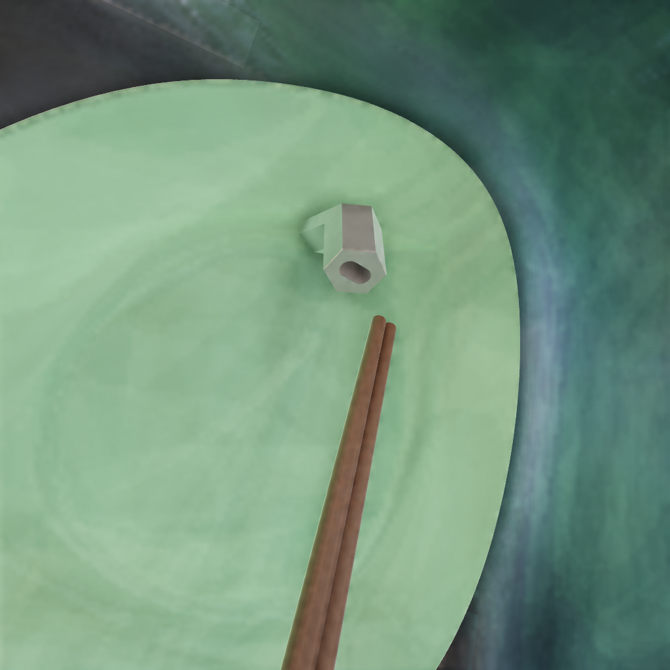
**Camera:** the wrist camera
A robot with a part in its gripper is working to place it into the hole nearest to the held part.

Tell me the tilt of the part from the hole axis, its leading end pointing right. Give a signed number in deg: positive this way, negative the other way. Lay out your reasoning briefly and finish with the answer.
Leading end at (384, 322)
50 mm back along its center line: (345, 497)
If it were straight, that would be at (402, 499)
The difference has a component of 56.3 px left
At about 4.76 px/mm, that's 56.3 / 4.76 = 11.8 mm
Its tail end leans asin(11.8 / 50) = 14° that way, so its leading end points right
So: 14

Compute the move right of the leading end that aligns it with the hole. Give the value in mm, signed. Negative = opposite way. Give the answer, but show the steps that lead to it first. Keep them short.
Leading end at (384, 322), hole at (355, 272)
Gap along the axis ≈ 15.5 mm
Pushed straight in, it lands at (380, 284)
Its miss has a component of 24.7 px right
Scale that way ≈ 3.36 px/mm
Offset = 24.7 / 3.36 = 7.4 mm
So: -7.4

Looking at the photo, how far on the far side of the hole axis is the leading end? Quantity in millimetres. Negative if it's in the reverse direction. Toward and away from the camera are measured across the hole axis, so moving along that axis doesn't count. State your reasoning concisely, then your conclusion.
Leading end at (384, 322), hole at (355, 272)
Gap along the axis ≈ 15.5 mm
Pushed straight in, it lands at (380, 284)
Its miss has a component of 14.0 px away from the camera
Scale that way ≈ 2.51 px/mm
Offset = 14.0 / 2.51 = 5.6 mm
So: 5.6

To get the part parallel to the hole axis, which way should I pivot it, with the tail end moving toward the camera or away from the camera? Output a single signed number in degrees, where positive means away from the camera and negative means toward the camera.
-1

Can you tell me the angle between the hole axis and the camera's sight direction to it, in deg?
41
